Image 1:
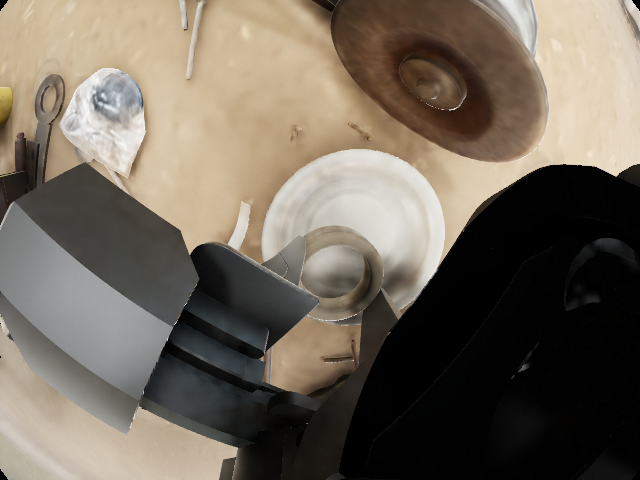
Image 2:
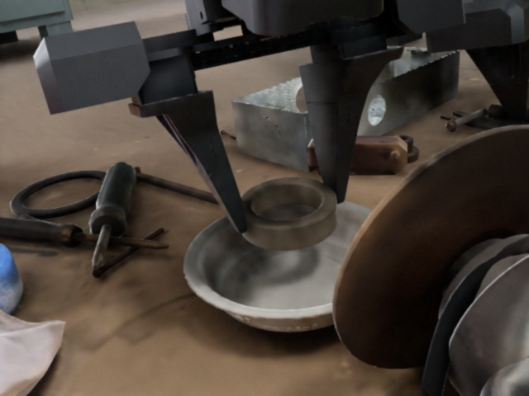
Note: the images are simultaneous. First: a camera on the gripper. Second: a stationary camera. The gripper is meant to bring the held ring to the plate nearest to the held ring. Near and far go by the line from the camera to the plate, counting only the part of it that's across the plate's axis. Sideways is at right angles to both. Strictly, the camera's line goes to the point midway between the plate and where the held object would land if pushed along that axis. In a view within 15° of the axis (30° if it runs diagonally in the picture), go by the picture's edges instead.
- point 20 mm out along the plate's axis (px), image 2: (288, 209)
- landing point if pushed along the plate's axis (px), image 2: (289, 227)
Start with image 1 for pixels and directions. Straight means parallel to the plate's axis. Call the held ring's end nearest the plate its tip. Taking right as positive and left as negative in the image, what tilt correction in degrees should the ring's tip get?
4°
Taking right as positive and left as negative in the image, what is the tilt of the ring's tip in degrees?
-4°
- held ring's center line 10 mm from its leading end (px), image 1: (335, 277)
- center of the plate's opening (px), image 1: (359, 248)
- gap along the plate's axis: 2.6 mm
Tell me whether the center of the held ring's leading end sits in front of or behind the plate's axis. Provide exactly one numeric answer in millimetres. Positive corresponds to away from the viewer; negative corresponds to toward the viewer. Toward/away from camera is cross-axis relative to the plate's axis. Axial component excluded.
4.0
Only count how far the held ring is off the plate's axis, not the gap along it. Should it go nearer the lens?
Yes
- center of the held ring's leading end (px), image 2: (288, 223)
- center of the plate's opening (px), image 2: (292, 245)
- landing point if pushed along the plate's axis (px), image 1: (331, 267)
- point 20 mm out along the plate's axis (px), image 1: (368, 264)
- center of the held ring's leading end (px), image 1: (332, 269)
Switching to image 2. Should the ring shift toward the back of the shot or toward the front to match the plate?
Toward the front
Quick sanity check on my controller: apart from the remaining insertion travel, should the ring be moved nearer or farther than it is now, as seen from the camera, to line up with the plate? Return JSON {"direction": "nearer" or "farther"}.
{"direction": "nearer"}
